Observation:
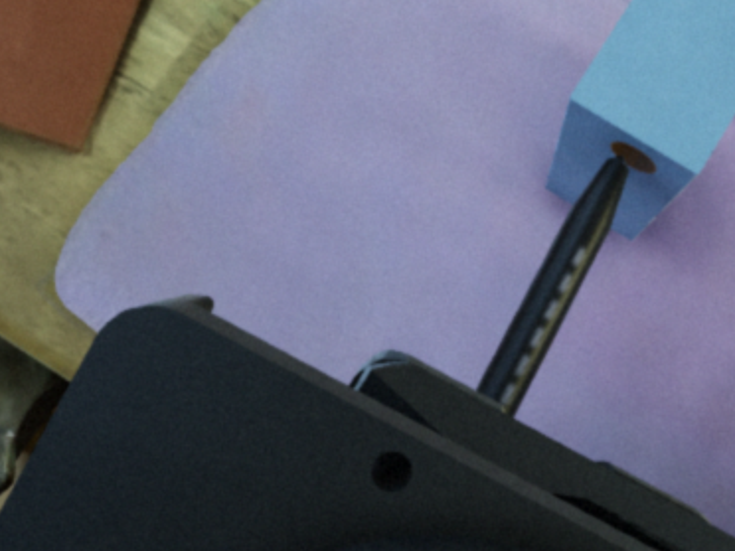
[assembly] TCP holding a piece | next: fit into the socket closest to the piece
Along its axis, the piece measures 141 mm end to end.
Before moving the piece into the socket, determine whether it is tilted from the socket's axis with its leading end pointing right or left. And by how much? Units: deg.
5 degrees left
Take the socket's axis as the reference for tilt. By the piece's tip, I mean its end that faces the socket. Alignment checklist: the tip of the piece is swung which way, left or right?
left
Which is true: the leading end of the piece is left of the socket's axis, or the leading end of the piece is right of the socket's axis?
left
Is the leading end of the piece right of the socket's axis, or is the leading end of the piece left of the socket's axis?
left
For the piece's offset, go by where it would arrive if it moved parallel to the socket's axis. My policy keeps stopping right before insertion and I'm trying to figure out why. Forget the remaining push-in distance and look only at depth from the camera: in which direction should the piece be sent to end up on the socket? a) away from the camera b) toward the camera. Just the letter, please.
a
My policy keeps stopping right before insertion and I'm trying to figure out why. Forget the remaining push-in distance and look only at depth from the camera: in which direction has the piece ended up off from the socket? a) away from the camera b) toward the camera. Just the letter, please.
b
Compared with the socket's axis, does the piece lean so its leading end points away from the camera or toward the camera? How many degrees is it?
3 degrees toward
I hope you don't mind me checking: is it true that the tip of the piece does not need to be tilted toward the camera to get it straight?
Yes
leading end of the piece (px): (623, 154)
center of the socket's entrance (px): (633, 157)
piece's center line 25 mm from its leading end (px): (574, 249)
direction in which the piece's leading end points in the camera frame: [0.46, -0.88, 0.09]
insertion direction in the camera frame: [0.53, -0.83, 0.14]
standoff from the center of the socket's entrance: 1.4 mm
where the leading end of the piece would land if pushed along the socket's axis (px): (626, 149)
